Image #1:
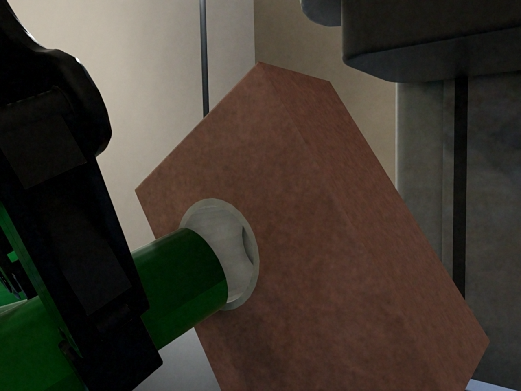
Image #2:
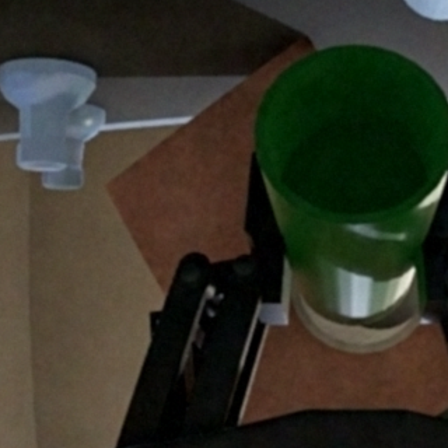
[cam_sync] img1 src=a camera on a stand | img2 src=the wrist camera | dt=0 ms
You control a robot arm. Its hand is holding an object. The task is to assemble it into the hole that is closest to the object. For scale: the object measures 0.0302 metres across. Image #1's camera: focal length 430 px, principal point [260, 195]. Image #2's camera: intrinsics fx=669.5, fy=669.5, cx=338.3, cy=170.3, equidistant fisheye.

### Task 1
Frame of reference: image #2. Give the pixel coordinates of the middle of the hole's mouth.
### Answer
[359, 280]
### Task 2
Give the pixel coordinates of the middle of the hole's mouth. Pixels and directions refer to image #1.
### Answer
[214, 254]
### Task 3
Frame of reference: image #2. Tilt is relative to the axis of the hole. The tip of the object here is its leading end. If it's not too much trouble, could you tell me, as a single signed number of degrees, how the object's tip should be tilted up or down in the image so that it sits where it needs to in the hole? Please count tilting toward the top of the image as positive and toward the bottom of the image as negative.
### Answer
+16°
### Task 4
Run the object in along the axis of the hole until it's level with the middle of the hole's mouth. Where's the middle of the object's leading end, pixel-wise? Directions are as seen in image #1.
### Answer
[215, 264]
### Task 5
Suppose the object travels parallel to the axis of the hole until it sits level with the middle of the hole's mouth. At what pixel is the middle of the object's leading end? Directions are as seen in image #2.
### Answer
[358, 267]
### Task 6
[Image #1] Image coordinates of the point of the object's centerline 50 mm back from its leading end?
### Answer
[47, 354]
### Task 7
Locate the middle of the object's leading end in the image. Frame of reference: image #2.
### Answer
[353, 268]
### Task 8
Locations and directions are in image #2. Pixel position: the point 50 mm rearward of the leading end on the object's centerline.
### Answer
[354, 198]
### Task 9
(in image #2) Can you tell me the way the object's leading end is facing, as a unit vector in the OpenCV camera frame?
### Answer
[0.02, 0.40, 0.92]
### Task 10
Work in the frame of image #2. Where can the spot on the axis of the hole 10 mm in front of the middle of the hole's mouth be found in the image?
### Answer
[353, 282]
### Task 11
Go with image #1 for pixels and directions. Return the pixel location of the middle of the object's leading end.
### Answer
[198, 269]
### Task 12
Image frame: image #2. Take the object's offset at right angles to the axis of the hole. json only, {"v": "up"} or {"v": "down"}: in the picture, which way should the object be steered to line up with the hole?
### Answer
{"v": "down"}
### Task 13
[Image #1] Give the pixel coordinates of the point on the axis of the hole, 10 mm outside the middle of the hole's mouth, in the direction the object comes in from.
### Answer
[193, 259]
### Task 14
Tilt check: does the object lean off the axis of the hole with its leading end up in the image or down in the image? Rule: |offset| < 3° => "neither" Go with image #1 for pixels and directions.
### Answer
up
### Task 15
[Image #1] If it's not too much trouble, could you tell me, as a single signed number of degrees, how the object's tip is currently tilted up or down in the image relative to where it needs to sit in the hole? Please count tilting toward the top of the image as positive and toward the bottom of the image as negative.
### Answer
+12°
